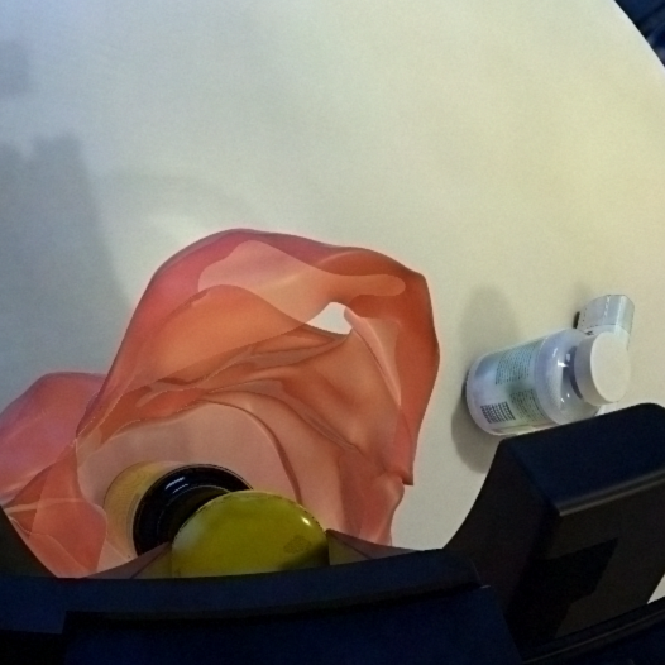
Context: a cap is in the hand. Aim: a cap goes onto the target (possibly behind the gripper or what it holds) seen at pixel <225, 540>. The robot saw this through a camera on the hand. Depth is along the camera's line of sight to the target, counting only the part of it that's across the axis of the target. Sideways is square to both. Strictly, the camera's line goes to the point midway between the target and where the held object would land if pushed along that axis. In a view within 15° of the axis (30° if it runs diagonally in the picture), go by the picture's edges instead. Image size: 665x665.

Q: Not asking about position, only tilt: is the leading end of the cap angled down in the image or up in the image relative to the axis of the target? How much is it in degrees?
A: Up, 10°

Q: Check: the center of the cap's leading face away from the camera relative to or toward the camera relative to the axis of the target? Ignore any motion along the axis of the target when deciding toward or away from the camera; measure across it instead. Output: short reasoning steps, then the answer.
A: Leading end at (250, 562), target at (225, 540)
Gap along the axis ≈ 37.7 mm
Pushed straight on, it lands at (206, 543)
Its miss has a component of 16.1 px toward the camera
Scale that way ≈ 2.94 px/mm
Offset = 16.1 / 2.94 = 5.5 mm
Final answer: Toward

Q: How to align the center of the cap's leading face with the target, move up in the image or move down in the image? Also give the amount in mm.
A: Up, 3.3 mm

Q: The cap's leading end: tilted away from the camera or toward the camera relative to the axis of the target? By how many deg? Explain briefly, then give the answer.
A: Leading end at (250, 562)
10 mm back along its center line: (251, 570)
If it were straight, that would be at (265, 568)
The difference has a component of 11.2 px toward the camera
At about 3.68 px/mm, that's 11.2 / 3.68 = 3.0 mm
Its tail end leans asin(3.0 / 10) = 17° that way, so its leading end points away from the camera
Final answer: Away, 17°
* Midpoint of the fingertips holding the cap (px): (245, 550)
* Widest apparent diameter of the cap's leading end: 154 px
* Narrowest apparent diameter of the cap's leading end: 140 px
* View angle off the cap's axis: 12°
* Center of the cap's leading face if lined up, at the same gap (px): (273, 558)
